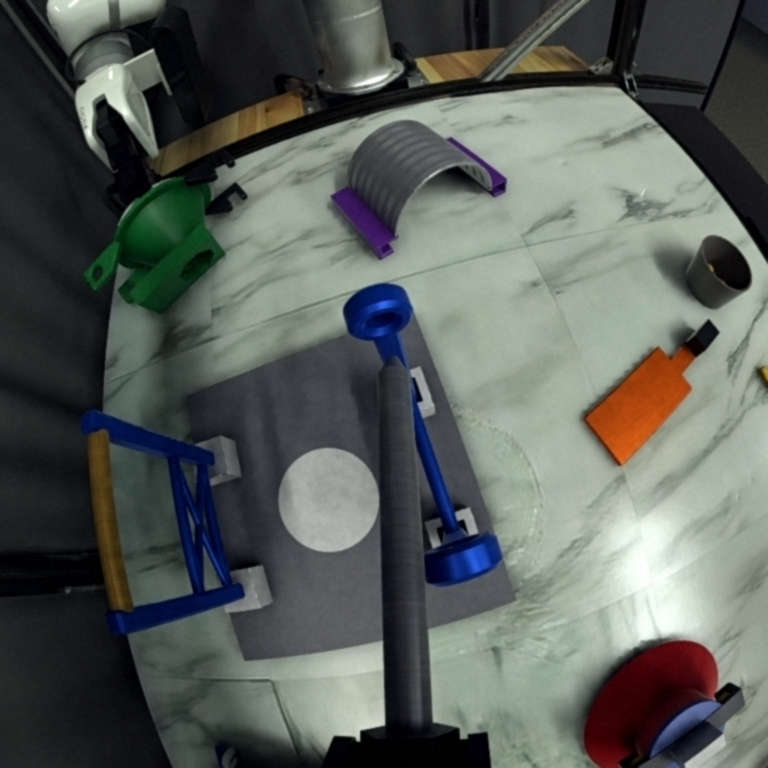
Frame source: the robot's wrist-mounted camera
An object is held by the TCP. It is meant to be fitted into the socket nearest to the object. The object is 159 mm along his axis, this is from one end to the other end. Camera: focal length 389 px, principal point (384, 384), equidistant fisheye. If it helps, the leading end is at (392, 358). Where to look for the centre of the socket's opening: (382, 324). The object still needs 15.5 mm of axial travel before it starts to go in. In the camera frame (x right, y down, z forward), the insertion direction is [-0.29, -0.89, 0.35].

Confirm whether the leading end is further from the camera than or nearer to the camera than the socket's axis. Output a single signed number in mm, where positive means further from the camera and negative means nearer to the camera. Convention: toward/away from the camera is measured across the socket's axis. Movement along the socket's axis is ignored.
-0.3
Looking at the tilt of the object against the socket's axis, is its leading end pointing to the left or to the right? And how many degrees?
11° right
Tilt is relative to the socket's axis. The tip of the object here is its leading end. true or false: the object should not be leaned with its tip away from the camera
true
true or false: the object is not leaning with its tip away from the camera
false
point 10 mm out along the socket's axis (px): (389, 346)
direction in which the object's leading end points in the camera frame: [-0.02, -0.77, 0.64]
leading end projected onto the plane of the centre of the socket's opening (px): (381, 325)
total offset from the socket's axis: 0.6 mm
